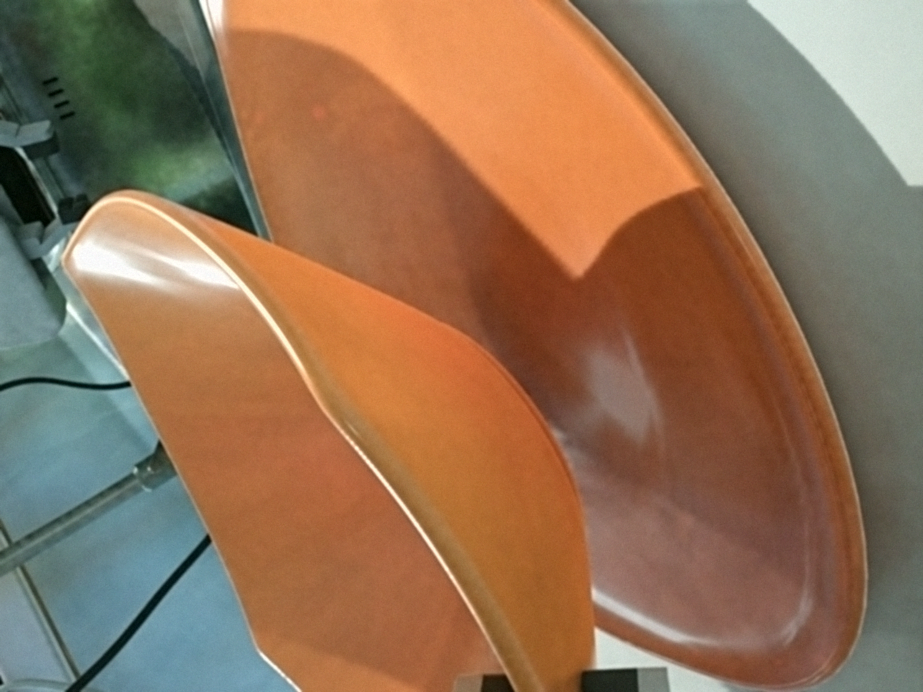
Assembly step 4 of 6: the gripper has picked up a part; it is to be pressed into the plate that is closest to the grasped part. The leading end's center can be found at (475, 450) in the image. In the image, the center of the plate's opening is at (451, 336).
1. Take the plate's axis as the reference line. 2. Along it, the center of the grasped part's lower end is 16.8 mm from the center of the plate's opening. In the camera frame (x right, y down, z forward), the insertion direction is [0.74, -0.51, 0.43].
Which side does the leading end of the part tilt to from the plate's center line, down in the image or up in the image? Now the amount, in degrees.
2.8 degrees down

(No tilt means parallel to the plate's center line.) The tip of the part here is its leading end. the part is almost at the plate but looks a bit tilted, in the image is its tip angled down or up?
its tip is angled down.

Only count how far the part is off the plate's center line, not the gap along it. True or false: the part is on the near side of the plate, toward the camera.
True

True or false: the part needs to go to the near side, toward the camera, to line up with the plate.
False

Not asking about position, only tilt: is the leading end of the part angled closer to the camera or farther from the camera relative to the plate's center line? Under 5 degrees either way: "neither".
neither

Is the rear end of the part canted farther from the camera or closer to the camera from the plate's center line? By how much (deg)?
3.8 degrees closer

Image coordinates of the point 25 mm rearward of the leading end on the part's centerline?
(405, 498)

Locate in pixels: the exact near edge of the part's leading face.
(544, 414)

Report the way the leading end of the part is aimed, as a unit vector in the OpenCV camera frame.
[0.75, -0.45, 0.48]

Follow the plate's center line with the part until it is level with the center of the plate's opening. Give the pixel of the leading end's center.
(518, 417)

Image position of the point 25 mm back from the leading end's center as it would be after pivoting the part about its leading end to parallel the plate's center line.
(406, 503)

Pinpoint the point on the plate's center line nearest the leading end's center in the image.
(407, 365)
